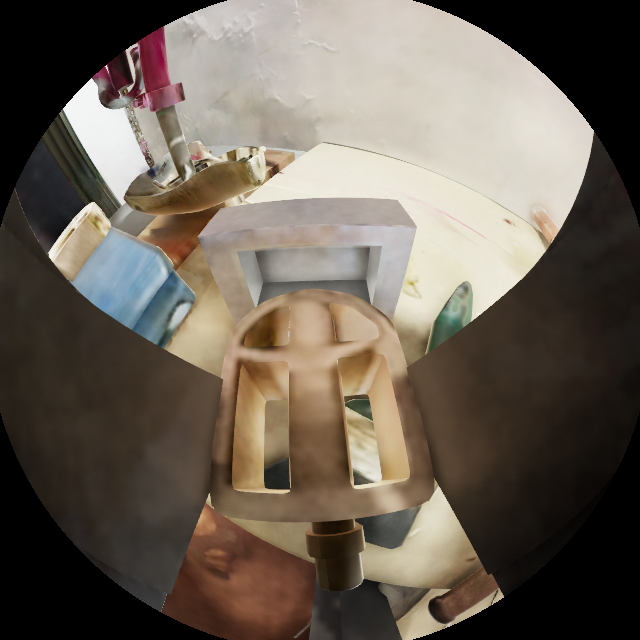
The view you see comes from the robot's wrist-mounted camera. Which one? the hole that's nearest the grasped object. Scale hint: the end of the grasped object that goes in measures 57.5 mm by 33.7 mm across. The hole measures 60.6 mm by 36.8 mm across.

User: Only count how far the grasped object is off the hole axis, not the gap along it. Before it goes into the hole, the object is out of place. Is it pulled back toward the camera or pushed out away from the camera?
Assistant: Pushed out
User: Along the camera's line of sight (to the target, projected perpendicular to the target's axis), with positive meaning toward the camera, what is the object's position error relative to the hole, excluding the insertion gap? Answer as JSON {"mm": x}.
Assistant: {"mm": -10}
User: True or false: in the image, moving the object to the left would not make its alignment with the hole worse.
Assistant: True
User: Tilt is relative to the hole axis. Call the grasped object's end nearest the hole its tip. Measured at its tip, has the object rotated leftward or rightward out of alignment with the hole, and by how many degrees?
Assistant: Leftward, 4°
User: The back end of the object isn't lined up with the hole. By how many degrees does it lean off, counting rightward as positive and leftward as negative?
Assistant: +4°
